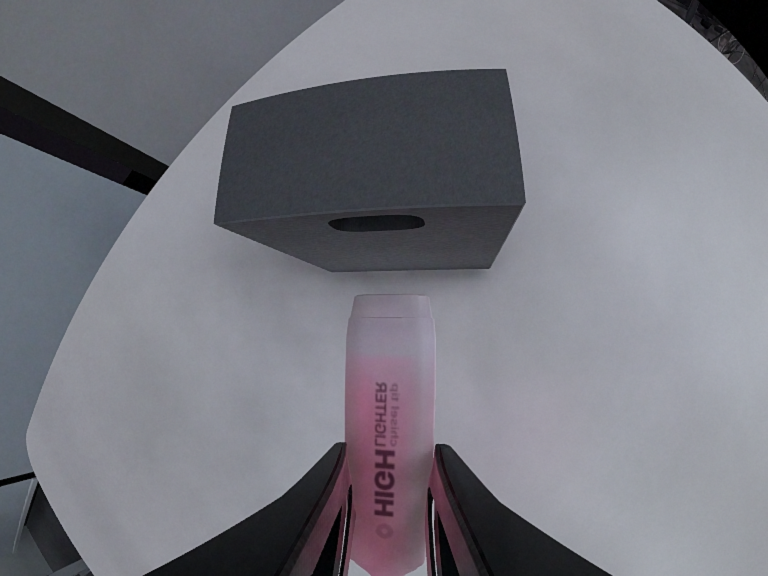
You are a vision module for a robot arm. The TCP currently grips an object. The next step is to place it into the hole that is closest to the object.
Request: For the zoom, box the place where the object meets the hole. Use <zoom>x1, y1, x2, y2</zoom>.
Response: <zoom>140, 80, 590, 530</zoom>
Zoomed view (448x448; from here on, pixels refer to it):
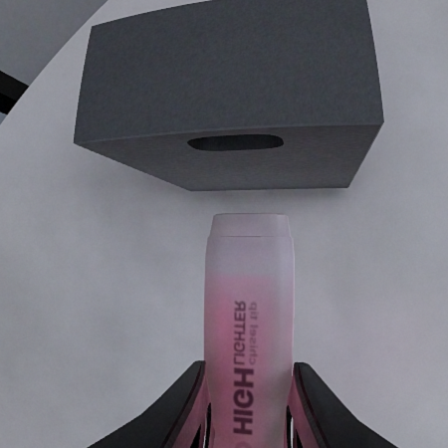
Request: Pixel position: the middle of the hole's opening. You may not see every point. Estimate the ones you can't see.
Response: (235, 143)
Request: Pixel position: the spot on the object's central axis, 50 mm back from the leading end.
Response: (247, 390)
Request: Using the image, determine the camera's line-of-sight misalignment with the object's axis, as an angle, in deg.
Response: 85°
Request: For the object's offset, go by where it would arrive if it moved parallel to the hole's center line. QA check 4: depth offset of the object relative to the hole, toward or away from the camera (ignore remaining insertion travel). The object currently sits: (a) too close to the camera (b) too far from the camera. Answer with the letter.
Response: b
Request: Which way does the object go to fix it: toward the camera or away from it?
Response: Toward the camera, 1.6 mm.
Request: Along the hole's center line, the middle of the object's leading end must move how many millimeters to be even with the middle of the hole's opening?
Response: 19.5 mm
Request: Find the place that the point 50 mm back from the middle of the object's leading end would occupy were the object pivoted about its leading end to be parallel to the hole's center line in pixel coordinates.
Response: (249, 389)
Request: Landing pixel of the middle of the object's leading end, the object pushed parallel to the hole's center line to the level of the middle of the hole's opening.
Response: (250, 144)
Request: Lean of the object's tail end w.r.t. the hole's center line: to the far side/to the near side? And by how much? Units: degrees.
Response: near side, 1°
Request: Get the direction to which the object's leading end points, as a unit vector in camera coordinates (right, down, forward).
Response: [0.01, -0.99, 0.11]
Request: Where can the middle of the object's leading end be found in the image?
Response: (250, 214)
